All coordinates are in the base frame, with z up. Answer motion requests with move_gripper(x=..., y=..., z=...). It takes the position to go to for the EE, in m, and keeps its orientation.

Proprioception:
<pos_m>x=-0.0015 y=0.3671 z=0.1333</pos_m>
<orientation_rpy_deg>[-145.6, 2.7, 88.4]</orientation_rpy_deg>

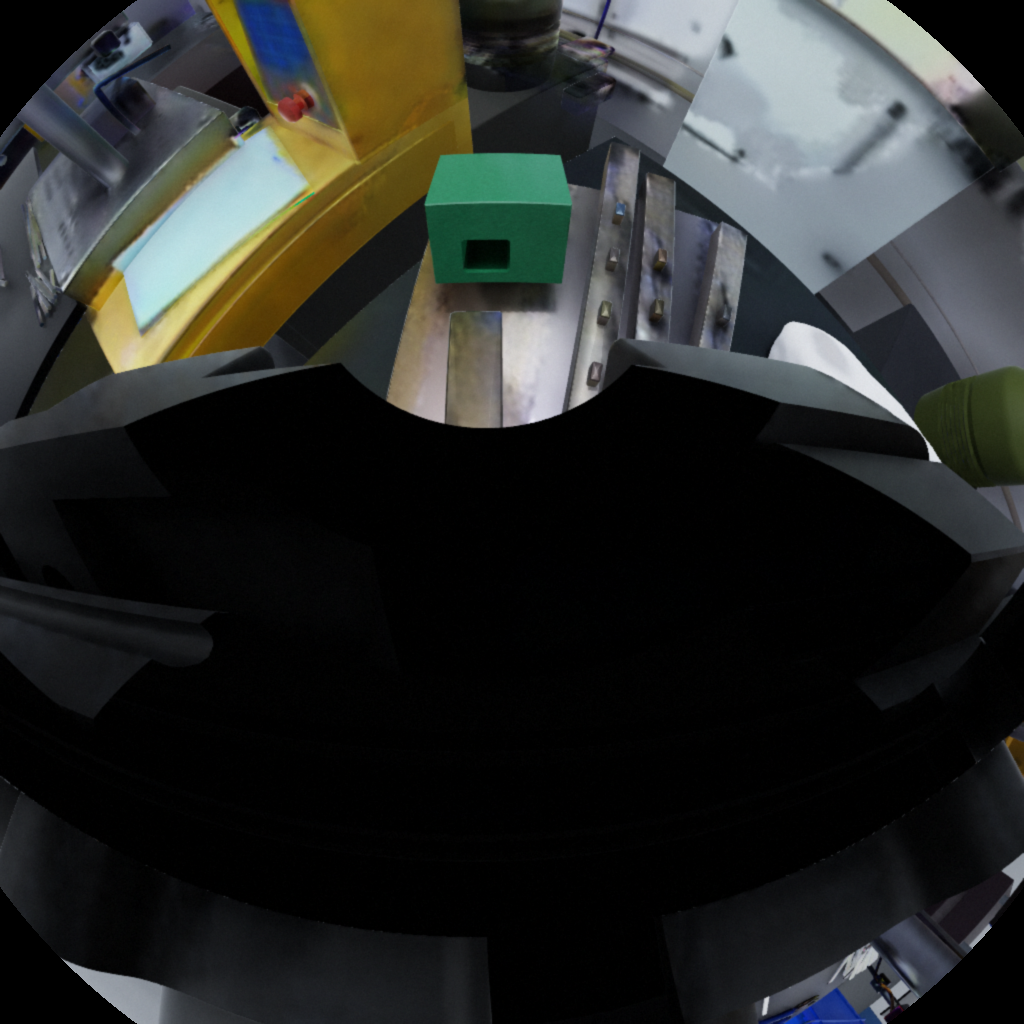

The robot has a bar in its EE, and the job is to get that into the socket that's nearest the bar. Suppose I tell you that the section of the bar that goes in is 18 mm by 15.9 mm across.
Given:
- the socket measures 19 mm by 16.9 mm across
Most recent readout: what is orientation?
[-145.6, 2.7, 88.4]
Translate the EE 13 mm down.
move_gripper(x=-0.0015, y=0.3671, z=0.1203)
